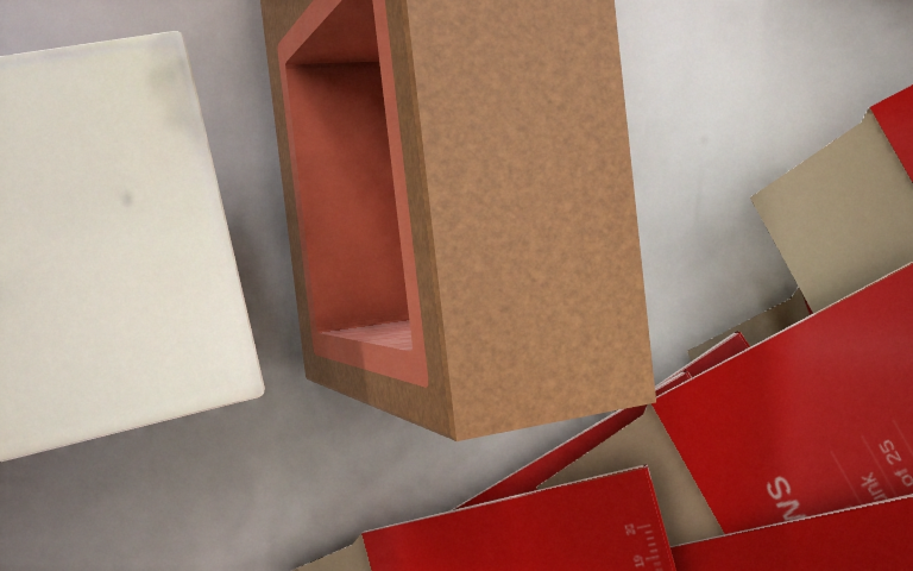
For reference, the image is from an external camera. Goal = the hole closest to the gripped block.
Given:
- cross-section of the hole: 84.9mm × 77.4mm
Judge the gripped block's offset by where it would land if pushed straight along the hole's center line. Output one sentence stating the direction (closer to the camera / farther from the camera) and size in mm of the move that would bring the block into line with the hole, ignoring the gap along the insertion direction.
Move it 11 mm closer to the camera.
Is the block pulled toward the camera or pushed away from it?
pushed
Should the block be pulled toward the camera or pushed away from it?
pulled
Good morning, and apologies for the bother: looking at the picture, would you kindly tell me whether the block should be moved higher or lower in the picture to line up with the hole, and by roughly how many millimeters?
Higher, by 8 mm
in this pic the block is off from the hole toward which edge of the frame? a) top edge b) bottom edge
b
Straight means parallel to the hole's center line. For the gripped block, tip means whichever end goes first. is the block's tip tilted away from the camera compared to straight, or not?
no
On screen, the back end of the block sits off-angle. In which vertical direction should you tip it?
Up
